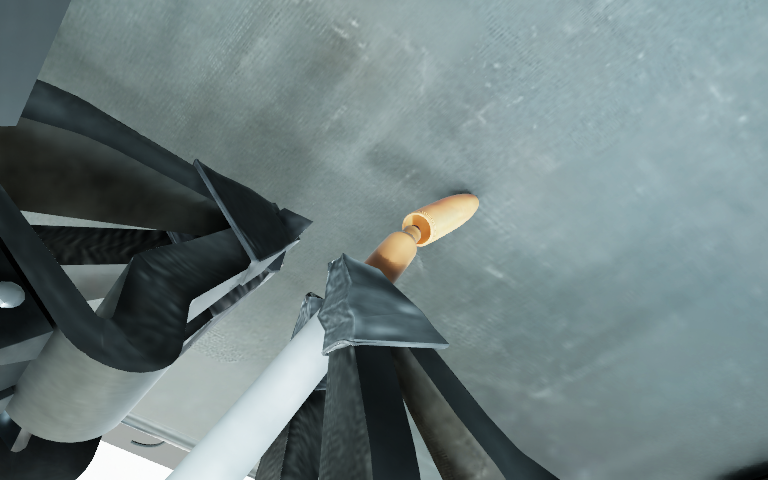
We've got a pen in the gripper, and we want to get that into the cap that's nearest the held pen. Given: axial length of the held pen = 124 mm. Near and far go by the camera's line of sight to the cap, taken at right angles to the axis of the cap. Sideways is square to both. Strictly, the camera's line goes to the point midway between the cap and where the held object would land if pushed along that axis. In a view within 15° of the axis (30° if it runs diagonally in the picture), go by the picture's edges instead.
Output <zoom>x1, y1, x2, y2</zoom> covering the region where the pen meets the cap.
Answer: <zoom>350, 190, 460, 300</zoom>
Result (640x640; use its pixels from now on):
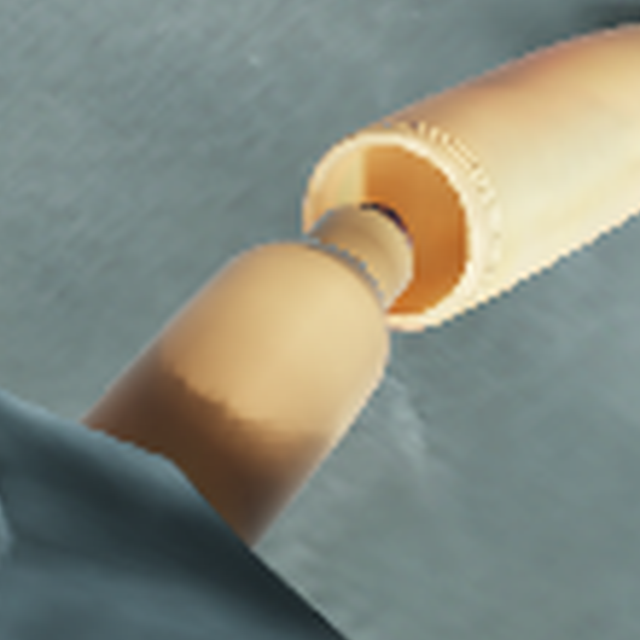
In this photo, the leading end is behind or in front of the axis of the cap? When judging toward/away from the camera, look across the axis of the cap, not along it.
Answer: In front
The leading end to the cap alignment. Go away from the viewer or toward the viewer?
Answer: Away
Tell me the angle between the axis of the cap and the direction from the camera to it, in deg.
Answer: 32
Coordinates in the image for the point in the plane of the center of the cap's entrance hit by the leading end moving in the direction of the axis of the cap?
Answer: [453, 186]
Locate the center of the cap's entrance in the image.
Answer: [390, 230]
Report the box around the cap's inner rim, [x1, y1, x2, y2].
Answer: [313, 143, 470, 316]
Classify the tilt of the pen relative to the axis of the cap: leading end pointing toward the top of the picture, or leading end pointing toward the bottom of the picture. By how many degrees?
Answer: 14° up
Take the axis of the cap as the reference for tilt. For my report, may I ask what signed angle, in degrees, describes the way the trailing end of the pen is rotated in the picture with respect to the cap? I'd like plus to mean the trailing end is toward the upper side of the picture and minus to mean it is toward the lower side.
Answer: -14°
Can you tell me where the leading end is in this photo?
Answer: [392, 216]
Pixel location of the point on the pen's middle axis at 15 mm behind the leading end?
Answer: [290, 338]
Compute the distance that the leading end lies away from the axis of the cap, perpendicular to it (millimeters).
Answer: 5.5
